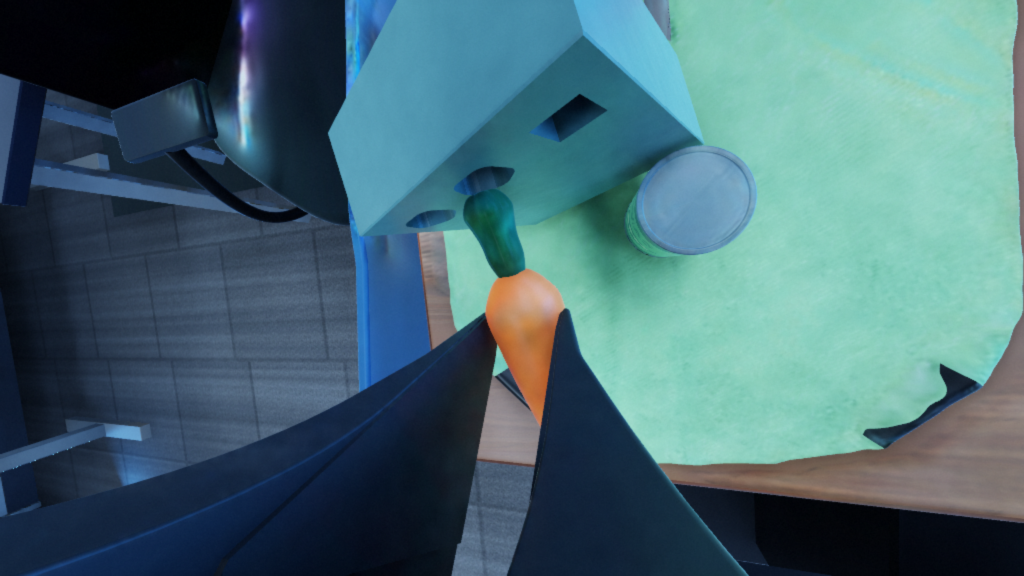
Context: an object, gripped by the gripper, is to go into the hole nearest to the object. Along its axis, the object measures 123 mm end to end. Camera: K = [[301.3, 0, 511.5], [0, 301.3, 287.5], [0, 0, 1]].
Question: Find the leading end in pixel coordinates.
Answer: x=480, y=192

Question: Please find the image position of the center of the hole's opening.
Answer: x=484, y=181

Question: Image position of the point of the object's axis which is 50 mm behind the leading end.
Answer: x=529, y=322

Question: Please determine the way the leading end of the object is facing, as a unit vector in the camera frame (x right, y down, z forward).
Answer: [-0.34, -0.92, -0.20]

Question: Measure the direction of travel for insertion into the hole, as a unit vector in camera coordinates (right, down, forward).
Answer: [-0.30, -0.96, 0.00]

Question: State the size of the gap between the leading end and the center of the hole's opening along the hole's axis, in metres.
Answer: 0.002 m

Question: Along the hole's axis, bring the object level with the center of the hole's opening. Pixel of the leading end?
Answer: x=479, y=187

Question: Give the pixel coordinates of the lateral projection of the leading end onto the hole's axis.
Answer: x=486, y=185

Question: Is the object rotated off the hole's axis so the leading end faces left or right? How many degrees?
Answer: Left, 3°

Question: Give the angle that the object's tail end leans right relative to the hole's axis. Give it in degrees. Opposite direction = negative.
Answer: 3

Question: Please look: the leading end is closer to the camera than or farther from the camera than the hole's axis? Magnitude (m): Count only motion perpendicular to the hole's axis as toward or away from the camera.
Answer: Farther, 0.004 m

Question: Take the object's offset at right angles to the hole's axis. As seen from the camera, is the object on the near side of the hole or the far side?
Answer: far

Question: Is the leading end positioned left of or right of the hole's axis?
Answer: Left

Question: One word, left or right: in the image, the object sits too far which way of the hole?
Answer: left

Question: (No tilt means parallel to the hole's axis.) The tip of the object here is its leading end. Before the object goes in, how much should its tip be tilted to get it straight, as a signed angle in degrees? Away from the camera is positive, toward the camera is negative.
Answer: +12°

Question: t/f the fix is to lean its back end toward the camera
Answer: true
